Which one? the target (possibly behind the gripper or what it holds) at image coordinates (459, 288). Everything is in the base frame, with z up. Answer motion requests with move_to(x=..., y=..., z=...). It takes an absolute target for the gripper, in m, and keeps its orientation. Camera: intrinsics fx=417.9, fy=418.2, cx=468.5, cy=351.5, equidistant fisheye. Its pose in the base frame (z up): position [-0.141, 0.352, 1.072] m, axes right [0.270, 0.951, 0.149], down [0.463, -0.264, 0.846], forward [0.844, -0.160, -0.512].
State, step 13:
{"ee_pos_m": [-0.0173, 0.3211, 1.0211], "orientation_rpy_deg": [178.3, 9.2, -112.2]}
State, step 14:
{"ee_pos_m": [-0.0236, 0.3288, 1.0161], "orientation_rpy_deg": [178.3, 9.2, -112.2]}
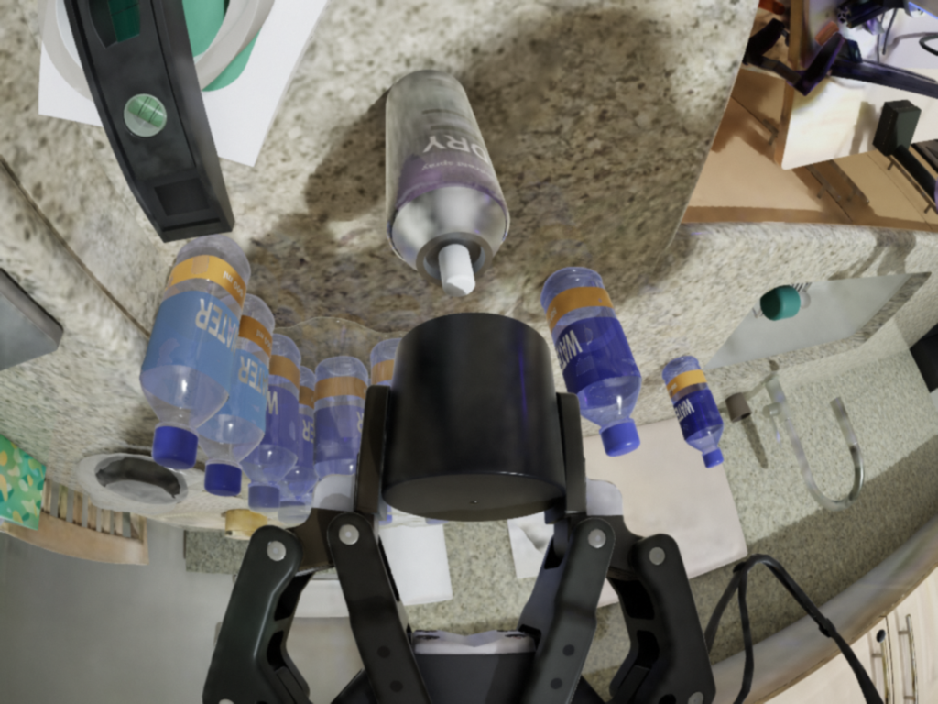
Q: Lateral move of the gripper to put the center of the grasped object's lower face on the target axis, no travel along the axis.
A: move_to(x=-0.0261, y=0.3293, z=1.0161)

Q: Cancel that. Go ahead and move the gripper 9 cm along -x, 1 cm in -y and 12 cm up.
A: move_to(x=-0.1136, y=0.3188, z=1.1361)

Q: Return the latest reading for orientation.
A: [178.3, 9.2, -112.2]
